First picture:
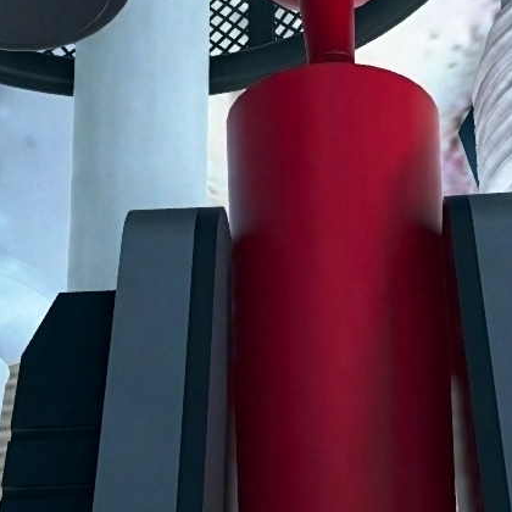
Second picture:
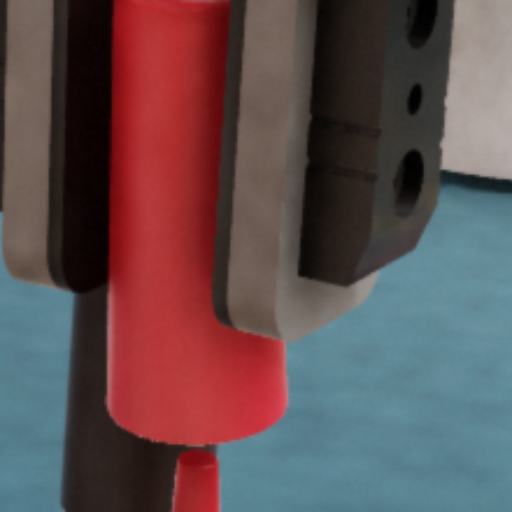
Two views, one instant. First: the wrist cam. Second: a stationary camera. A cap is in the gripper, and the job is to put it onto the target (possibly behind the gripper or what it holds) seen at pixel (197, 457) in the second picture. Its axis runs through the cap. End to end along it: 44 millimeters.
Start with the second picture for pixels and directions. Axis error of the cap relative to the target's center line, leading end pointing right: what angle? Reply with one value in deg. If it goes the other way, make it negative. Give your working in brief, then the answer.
Leading end at (197, 404)
30 mm back along its center line: (193, 116)
If it were straight, that would be at (200, 112)
The difference has a component of 7.0 px left
At about 10.66 px/mm, that's 7.0 / 10.66 = 0.7 mm
Its rear end leans asin(0.7 / 30) = 1° that way, so its leading end points right
So: 1

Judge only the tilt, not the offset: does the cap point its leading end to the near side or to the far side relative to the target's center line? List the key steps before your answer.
Leading end at (197, 404)
30 mm back along its center line: (193, 116)
If it were straight, that would be at (200, 112)
The difference has a component of 3.9 px to the near side
At about 3.47 px/mm, that's 3.9 / 3.47 = 1.1 mm
Its rear end leans asin(1.1 / 30) = 2° that way, so its leading end points to the far side
So: Far side
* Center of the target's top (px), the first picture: (331, 66)
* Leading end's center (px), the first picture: (333, 122)
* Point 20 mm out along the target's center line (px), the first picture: (338, 274)
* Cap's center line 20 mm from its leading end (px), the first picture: (341, 347)
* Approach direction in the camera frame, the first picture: [-0.04, -0.83, 0.56]
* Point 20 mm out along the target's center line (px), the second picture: (199, 267)
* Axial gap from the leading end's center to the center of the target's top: 5.7 mm
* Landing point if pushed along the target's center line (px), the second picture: (196, 457)
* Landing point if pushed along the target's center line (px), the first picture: (331, 68)

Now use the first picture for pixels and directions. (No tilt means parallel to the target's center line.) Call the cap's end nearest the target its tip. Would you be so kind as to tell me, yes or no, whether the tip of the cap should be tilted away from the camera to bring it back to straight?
Yes

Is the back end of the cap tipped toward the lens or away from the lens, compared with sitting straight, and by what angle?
Away from the lens, 3°
